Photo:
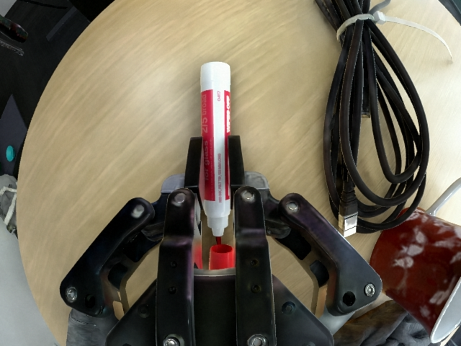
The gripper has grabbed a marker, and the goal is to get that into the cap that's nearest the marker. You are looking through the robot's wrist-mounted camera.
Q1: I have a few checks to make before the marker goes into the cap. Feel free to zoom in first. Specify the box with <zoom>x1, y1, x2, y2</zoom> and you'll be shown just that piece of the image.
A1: <zoom>160, 190, 260, 290</zoom>
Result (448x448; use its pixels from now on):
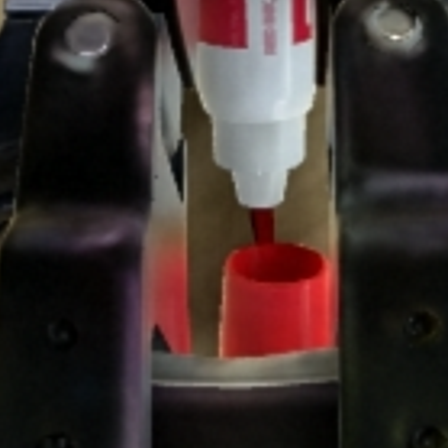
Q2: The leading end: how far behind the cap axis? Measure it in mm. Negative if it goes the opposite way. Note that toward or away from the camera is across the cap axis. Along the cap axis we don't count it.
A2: -2.0
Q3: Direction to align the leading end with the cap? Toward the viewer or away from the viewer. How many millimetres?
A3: Away, 2.0 mm
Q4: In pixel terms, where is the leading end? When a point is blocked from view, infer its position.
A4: (263, 241)
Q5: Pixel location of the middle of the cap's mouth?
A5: (277, 263)
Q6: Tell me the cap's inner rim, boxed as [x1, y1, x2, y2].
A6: [231, 244, 323, 284]
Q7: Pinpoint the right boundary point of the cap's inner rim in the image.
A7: (323, 262)
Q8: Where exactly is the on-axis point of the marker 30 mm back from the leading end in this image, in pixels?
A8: (257, 42)
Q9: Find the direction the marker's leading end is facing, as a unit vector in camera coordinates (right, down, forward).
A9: [0.02, 0.99, 0.12]
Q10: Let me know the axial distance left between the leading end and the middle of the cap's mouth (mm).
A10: 4.6 mm
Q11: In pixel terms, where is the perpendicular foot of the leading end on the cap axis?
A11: (276, 235)
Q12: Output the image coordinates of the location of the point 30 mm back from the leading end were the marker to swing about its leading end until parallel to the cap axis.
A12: (260, 41)
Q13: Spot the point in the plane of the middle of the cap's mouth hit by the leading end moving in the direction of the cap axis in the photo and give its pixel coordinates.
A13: (264, 269)
